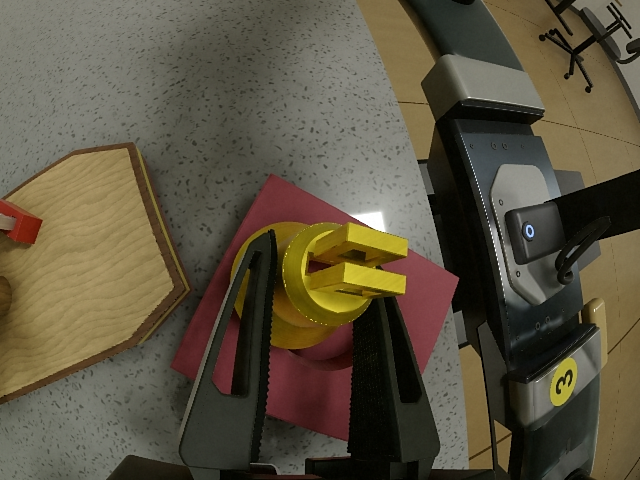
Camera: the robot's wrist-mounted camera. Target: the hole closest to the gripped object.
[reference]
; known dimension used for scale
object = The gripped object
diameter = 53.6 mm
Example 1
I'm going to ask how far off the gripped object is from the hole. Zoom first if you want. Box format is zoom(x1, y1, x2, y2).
zoom(100, 130, 400, 430)
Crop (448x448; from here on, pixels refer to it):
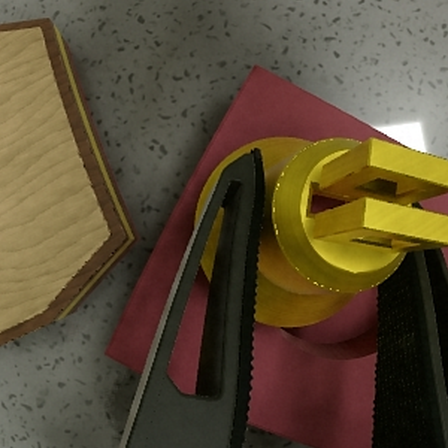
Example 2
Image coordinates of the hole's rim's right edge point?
(428, 270)
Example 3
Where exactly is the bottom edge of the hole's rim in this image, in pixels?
(347, 359)
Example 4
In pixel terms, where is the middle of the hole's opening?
(347, 273)
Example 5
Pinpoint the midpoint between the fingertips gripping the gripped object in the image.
(327, 193)
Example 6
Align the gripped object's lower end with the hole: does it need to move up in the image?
No
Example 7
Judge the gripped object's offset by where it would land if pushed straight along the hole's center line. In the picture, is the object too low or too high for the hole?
It's too high in the picture.
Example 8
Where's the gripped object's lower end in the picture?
(291, 230)
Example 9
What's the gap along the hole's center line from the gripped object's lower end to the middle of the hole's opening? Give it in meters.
0.0095 m
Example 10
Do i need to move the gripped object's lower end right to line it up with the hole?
Yes
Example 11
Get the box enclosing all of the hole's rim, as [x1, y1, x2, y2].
[258, 185, 428, 359]
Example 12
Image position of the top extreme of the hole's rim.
(346, 184)
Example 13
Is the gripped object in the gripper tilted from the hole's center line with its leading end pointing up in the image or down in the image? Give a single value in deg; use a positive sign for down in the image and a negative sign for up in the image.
+4
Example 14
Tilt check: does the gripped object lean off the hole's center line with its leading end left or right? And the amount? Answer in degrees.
Left, 11°
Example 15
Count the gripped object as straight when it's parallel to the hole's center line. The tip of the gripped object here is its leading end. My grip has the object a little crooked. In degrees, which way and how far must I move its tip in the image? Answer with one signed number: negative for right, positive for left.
-11°
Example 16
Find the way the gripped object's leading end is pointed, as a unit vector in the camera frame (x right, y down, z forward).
[-0.40, 0.23, 0.89]
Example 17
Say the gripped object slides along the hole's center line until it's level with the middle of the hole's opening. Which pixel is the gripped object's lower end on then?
(286, 231)
